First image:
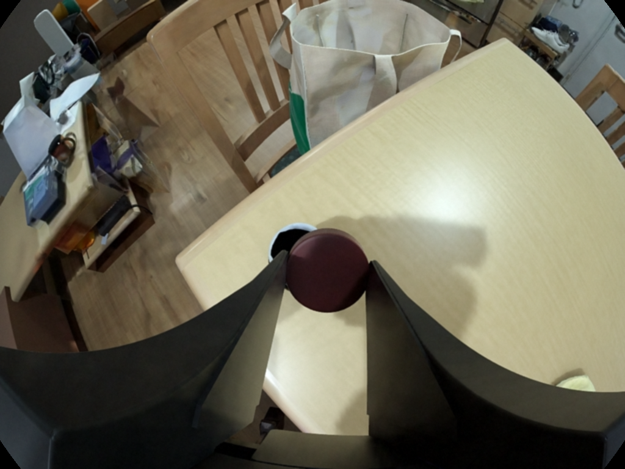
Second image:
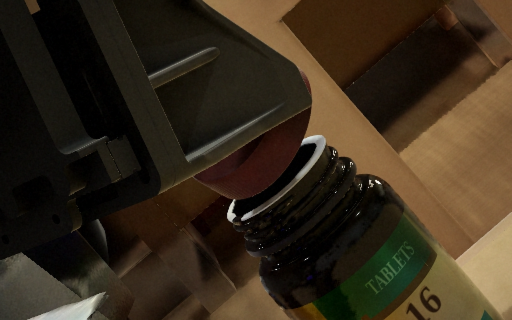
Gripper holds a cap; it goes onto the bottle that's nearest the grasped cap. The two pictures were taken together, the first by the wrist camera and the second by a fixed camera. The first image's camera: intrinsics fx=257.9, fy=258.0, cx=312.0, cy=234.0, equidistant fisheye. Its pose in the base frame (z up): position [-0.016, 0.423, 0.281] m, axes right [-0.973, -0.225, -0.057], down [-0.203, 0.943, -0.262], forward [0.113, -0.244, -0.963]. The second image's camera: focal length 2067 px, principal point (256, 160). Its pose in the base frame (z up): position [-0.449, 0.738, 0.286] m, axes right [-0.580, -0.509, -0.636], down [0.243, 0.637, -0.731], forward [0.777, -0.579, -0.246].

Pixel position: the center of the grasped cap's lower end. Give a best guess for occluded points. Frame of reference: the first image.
(327, 267)
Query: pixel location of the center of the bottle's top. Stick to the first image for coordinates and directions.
(298, 252)
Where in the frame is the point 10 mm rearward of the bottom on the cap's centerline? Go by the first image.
(327, 274)
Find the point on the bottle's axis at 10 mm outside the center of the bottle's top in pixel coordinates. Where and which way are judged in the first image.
(296, 248)
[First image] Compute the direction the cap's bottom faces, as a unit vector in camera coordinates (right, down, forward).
[0.05, -0.21, 0.98]
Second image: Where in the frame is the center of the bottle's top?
(275, 177)
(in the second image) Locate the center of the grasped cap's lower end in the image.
(260, 131)
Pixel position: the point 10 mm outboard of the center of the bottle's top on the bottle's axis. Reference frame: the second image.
(252, 151)
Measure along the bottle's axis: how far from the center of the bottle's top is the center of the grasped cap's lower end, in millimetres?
17.8 mm
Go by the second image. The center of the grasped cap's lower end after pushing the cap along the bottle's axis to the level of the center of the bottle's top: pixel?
(301, 178)
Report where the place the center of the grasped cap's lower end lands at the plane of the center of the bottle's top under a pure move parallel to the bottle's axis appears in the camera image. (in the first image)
(327, 271)
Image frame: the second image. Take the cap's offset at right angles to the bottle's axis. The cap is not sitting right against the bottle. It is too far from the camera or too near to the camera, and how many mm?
Too near to the camera, by 19.7 mm.
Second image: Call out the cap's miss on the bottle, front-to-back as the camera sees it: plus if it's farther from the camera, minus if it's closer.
-19.7 mm
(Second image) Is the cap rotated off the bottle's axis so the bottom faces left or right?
Right
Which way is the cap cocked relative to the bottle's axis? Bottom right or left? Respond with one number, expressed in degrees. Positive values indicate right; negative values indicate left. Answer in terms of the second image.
+17
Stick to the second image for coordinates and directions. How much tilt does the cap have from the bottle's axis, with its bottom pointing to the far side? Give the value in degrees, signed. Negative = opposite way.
+22
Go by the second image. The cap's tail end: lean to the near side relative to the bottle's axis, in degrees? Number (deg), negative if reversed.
+22
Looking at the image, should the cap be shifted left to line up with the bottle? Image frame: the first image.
Yes
